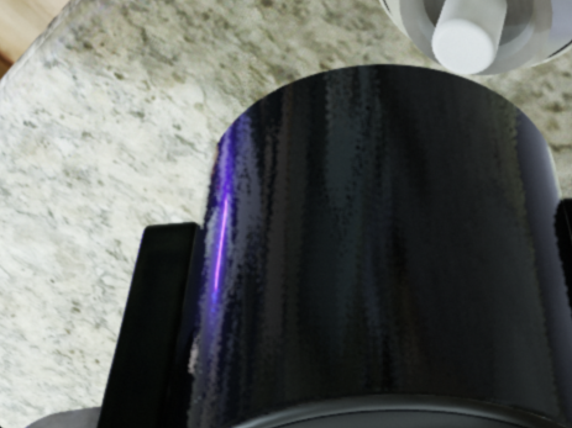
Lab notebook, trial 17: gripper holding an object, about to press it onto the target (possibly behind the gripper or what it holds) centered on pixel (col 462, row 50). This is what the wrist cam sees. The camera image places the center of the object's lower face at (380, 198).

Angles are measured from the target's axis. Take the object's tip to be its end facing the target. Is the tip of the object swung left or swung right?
It's swung left.

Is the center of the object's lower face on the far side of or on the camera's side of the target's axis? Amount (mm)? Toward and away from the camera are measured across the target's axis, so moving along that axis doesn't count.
3.7 mm to the far side

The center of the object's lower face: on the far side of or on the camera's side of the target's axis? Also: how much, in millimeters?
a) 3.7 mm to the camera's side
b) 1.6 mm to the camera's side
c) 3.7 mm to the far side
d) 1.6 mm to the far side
c
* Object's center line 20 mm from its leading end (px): (384, 313)
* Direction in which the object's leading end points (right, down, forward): [0.00, -0.59, 0.81]
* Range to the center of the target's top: 16.4 cm
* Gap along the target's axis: 39.0 mm
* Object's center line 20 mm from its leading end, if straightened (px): (344, 301)
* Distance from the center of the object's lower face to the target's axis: 6.4 mm
